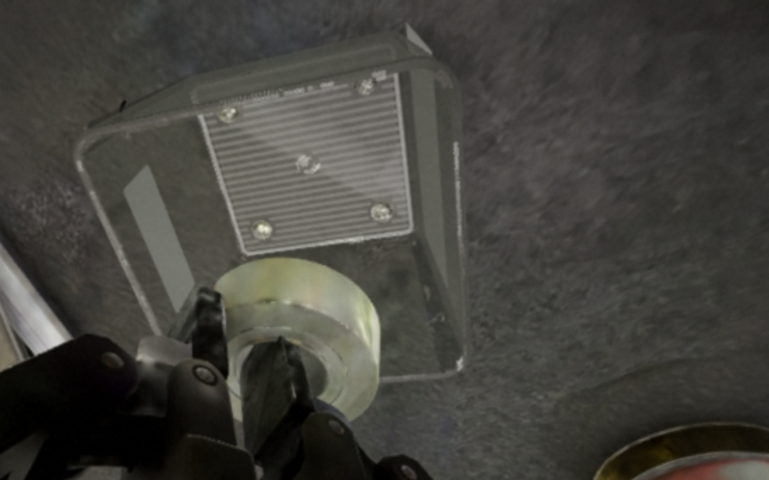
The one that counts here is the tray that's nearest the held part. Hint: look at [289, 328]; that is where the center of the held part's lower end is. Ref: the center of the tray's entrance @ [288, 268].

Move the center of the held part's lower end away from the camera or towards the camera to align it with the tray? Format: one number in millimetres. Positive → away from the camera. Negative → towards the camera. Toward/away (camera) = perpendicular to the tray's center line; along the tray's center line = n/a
-16.0
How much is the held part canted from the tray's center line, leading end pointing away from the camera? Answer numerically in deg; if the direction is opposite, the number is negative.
-3
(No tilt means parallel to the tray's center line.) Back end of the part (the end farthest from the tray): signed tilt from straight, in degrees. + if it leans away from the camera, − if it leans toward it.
3°
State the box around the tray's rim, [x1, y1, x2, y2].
[73, 62, 464, 393]
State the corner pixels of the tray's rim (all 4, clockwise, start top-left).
[73, 142], [448, 62], [464, 371], [191, 393]
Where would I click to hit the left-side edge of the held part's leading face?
[202, 311]
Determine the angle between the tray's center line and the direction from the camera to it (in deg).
35°
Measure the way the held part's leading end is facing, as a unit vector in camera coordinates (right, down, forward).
[0.16, -0.68, 0.71]
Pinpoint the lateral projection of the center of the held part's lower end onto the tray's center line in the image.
[285, 283]
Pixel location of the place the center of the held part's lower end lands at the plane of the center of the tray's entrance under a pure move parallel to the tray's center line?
[292, 312]
